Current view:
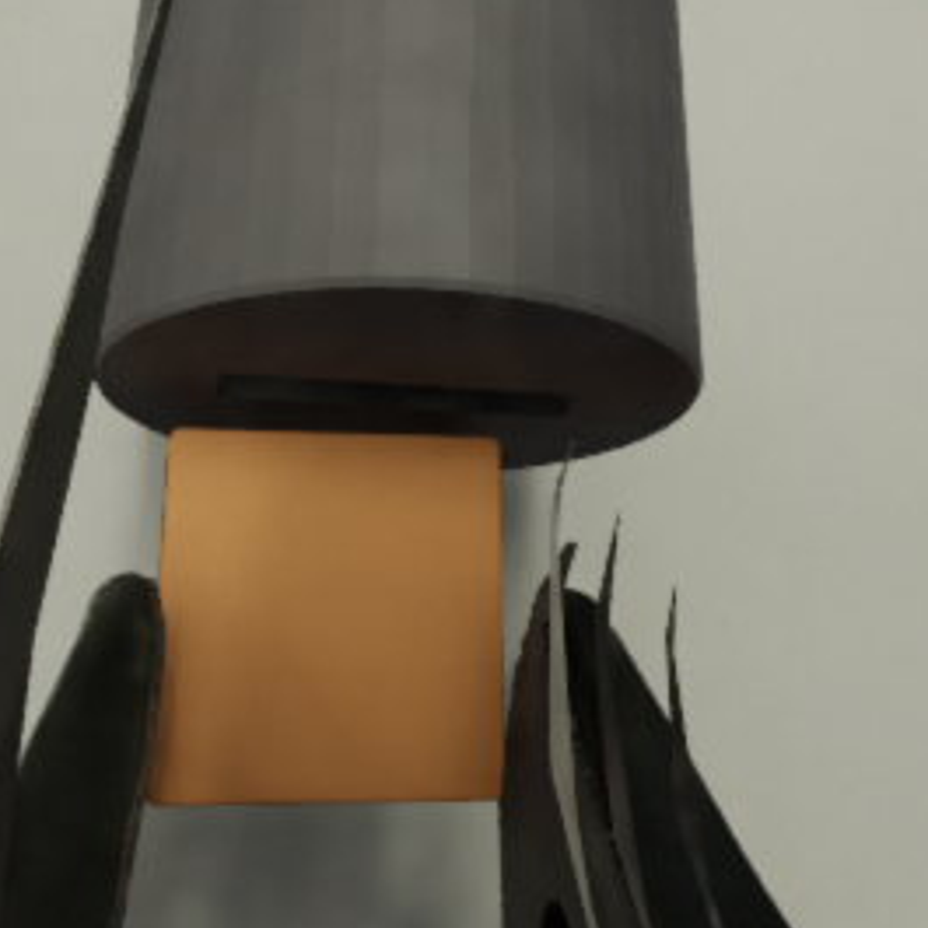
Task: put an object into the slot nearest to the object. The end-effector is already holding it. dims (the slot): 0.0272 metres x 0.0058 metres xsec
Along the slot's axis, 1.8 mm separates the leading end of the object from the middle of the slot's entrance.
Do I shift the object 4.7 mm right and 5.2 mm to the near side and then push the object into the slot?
No. Tilt the object's tail end 6.1° to the near side, pivoting on its leading end. Turn it 2.5° counterclockwise, as seen from its tail end. Then make that move, and slide it straight in.
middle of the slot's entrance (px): (398, 396)
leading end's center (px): (335, 436)
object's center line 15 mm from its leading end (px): (329, 642)
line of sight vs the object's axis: 80.2°
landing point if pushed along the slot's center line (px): (336, 414)
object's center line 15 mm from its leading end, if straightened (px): (324, 639)
